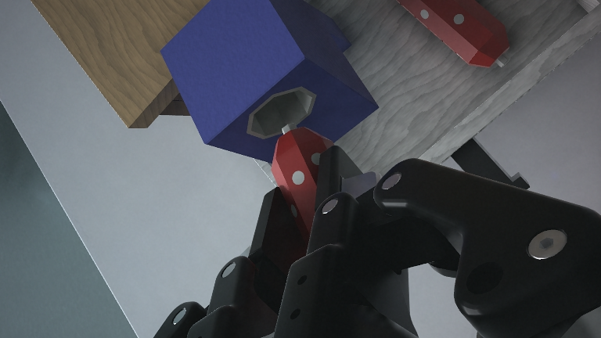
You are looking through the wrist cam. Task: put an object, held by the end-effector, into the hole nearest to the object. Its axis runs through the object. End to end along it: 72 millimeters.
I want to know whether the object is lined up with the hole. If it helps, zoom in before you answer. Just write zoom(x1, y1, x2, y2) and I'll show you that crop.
zoom(220, 70, 370, 220)
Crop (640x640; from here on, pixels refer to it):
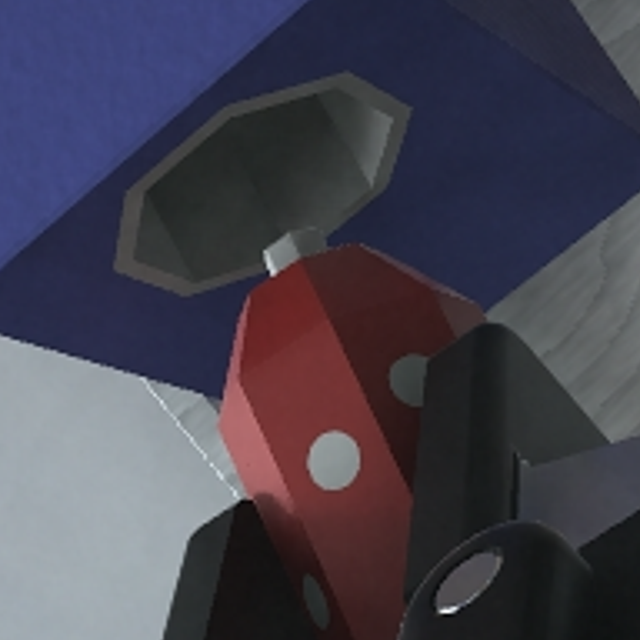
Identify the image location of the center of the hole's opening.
(263, 189)
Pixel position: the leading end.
(291, 243)
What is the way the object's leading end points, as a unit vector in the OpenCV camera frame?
[-0.40, -0.86, 0.31]
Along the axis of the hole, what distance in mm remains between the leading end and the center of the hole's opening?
4.2 mm
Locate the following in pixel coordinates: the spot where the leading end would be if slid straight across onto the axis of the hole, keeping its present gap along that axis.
(285, 228)
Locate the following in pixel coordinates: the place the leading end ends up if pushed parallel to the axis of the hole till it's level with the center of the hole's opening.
(269, 205)
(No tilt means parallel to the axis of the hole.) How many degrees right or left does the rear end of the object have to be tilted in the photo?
4.3° right.
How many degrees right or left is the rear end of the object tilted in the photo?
4.3° left.
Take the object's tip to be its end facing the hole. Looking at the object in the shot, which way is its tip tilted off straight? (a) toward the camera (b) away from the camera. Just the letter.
a
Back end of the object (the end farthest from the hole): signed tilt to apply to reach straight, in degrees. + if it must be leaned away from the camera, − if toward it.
-5.4°
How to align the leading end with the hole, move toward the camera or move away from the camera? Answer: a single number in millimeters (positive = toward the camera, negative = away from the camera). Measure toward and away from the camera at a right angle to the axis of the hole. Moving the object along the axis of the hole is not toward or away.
2.8
